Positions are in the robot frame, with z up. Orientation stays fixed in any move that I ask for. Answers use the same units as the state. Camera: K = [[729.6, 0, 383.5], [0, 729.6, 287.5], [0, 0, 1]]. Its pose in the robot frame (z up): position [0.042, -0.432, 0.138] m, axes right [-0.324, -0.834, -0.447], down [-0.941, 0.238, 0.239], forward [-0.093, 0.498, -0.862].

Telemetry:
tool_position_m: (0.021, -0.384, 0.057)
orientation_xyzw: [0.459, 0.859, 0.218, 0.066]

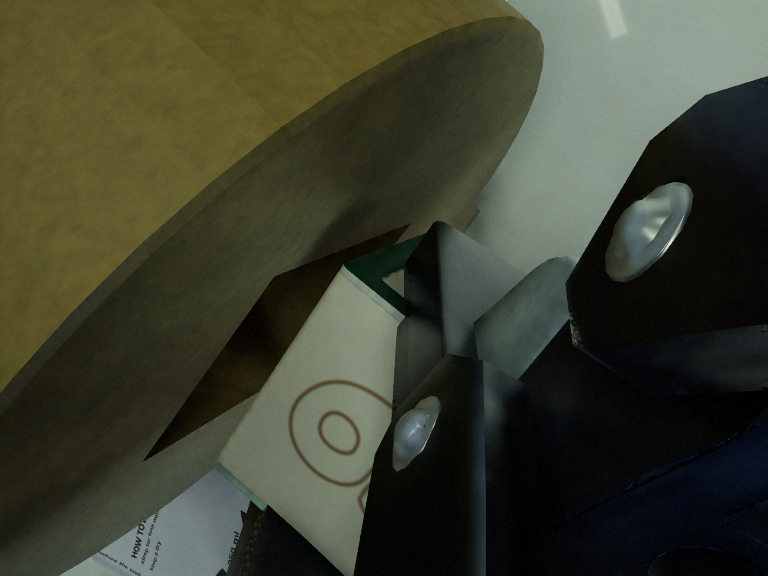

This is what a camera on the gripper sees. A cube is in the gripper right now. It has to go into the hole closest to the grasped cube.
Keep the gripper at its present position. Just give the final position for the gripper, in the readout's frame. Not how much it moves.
(0.021, -0.384, 0.057)
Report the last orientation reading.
[0.459, 0.859, 0.218, 0.066]
